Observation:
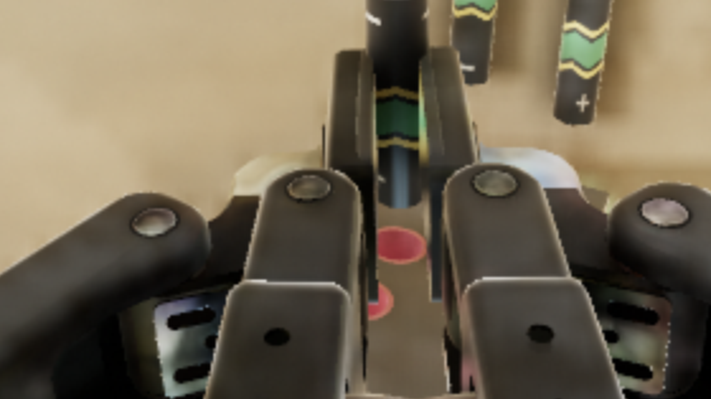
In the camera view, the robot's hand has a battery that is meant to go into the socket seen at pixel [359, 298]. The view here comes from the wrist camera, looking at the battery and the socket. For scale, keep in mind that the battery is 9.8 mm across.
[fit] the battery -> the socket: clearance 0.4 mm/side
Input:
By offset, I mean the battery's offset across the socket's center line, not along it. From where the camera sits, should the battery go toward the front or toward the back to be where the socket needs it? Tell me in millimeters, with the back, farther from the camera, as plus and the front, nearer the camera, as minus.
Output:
+5 mm
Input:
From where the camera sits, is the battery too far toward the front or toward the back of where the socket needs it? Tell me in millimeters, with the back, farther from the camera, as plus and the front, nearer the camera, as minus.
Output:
-5 mm
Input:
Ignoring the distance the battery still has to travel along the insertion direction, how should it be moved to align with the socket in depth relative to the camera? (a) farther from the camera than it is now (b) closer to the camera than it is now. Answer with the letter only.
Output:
a
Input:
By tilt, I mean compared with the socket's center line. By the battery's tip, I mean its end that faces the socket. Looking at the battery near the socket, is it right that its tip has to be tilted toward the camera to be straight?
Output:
Yes
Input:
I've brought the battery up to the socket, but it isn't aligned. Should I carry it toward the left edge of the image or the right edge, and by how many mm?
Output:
The left edge, 6 mm
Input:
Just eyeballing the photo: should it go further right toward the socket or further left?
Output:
It should go further left.
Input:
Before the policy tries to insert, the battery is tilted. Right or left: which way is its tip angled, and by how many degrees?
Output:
Right, 4 degrees
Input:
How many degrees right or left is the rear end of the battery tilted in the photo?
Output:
4° left.
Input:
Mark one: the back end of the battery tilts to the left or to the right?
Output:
left
